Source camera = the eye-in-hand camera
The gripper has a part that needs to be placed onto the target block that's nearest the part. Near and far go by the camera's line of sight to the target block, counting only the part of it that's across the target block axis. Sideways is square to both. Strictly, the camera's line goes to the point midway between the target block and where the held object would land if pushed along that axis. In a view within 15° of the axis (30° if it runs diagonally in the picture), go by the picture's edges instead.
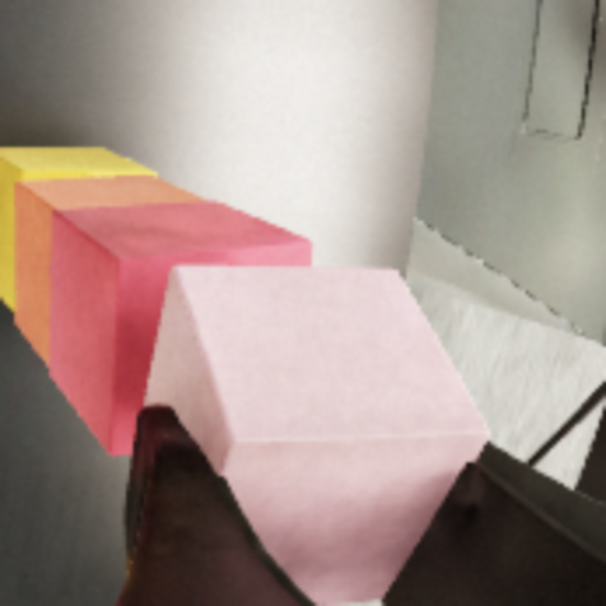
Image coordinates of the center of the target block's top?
(215, 350)
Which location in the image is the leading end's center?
(262, 358)
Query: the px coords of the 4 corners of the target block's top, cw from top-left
(118, 254), (317, 239), (292, 430), (107, 461)
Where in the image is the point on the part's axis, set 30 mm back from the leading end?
(320, 513)
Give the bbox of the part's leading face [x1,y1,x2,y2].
[133, 260, 397, 441]
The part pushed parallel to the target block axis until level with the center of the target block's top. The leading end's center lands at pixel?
(218, 326)
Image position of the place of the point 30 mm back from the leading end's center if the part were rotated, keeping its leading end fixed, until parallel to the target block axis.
(381, 449)
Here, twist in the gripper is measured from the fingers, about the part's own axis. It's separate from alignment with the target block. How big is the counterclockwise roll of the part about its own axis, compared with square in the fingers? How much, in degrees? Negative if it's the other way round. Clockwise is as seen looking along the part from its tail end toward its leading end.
-0.4
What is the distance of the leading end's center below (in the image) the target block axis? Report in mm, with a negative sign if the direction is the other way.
-3
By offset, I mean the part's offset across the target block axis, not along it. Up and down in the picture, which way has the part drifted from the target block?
Up
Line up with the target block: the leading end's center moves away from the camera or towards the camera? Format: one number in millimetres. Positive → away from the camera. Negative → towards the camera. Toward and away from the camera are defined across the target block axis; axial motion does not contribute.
2
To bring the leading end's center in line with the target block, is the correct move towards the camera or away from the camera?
Away
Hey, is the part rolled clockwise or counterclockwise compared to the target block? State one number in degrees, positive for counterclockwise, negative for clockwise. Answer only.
0.3
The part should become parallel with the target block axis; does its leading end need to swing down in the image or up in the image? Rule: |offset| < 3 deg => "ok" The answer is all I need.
Down
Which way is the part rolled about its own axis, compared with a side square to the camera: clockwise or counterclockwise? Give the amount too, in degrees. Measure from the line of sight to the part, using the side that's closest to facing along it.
Clockwise, 29.9 deg
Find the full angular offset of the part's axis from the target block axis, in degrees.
21.9 deg
